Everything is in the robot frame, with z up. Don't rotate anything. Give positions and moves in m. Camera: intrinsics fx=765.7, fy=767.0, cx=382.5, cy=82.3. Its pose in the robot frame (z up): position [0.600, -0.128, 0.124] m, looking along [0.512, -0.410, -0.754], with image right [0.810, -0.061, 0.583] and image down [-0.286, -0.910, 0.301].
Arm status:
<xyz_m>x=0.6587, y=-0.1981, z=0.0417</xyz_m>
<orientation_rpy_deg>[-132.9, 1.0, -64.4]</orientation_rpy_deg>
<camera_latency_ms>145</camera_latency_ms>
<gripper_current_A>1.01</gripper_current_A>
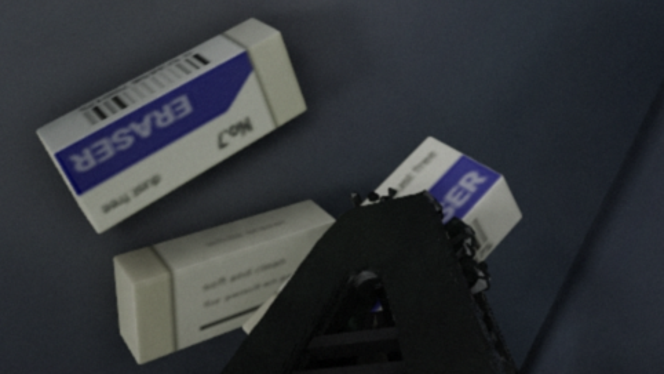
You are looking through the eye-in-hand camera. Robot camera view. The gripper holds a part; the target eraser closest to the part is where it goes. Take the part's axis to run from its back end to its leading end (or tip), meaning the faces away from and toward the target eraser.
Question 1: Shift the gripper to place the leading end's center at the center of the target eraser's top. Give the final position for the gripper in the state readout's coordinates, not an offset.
x=0.6448, y=-0.1825, z=0.0162
